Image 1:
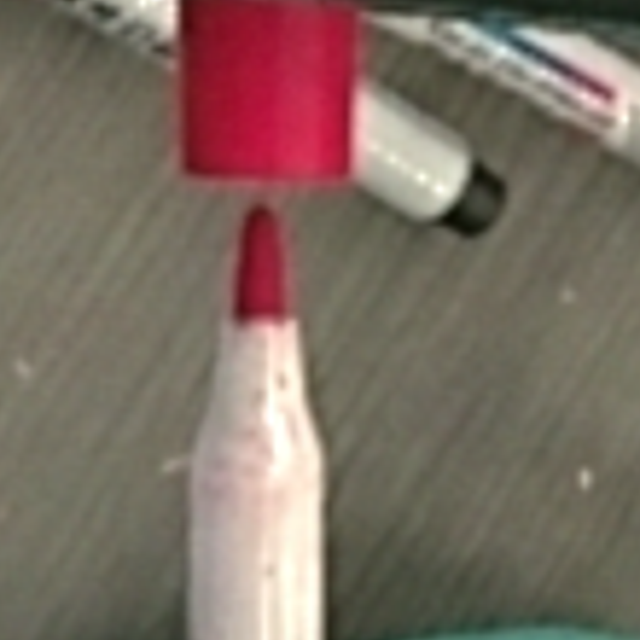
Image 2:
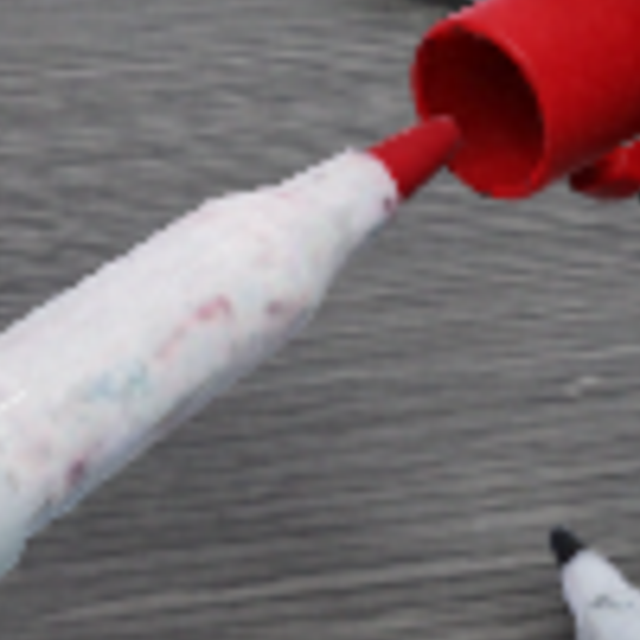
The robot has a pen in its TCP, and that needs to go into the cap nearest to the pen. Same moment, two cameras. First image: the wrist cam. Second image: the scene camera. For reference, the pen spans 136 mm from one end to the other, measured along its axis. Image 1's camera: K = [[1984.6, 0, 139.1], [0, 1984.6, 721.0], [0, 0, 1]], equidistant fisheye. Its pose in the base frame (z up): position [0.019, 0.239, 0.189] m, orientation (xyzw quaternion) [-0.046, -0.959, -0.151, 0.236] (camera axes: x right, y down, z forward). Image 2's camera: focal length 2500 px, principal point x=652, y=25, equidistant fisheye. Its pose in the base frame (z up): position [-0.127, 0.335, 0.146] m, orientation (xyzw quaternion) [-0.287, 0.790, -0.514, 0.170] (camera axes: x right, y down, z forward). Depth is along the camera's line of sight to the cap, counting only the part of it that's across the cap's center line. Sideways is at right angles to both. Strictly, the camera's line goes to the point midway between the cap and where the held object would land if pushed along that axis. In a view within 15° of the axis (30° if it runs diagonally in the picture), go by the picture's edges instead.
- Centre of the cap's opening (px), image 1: x=266, y=176
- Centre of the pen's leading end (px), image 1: x=261, y=203
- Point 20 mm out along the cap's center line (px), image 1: x=262, y=495
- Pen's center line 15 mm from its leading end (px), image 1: x=258, y=437
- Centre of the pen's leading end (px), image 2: x=455, y=127
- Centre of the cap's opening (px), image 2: x=478, y=112
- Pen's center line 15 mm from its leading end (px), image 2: x=265, y=259
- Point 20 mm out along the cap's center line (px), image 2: x=207, y=257
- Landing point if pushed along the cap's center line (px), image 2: x=476, y=116
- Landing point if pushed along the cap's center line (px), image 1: x=261, y=176
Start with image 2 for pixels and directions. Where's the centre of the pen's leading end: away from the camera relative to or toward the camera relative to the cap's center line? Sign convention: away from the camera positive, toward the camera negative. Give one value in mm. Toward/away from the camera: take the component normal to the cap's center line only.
0.3
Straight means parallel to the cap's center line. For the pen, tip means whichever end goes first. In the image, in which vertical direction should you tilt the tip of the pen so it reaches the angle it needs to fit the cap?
Down
